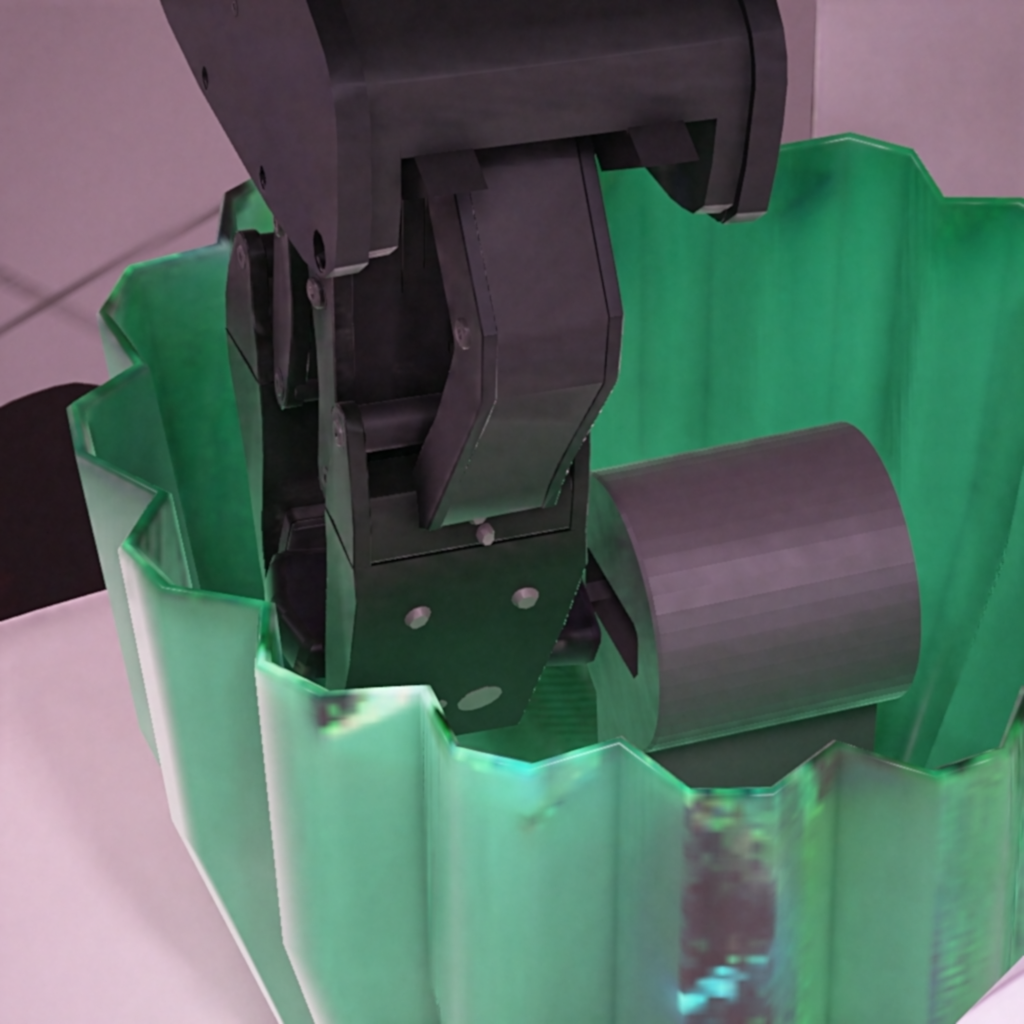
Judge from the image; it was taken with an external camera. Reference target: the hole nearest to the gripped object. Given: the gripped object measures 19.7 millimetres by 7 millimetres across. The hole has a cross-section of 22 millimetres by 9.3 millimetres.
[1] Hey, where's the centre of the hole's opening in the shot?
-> (611, 612)
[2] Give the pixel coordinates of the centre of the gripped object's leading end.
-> (583, 600)
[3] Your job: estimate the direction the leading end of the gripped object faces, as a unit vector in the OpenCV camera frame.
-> [0.93, -0.04, 0.36]
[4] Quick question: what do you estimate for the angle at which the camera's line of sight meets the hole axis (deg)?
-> 75°
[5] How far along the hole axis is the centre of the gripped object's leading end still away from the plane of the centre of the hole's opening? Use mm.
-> 2.5 mm
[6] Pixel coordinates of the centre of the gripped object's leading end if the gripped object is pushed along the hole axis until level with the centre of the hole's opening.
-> (600, 596)
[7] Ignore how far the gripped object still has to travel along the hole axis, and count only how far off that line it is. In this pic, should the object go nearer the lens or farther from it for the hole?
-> Nearer
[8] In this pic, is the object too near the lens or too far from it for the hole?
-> Too far
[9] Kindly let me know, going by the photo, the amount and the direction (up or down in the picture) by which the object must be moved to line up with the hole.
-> Down, 2.5 mm
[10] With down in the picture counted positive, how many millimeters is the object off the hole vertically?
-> -2.5 mm
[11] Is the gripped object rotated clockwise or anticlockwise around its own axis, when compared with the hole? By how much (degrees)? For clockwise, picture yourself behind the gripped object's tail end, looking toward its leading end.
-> Clockwise, 13°
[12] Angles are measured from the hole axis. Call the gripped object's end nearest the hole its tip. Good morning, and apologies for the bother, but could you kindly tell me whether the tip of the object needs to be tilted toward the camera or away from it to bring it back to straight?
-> Toward
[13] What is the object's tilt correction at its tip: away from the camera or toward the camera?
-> The tip needs 7° toward the camera.
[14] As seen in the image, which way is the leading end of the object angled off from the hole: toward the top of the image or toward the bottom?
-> bottom
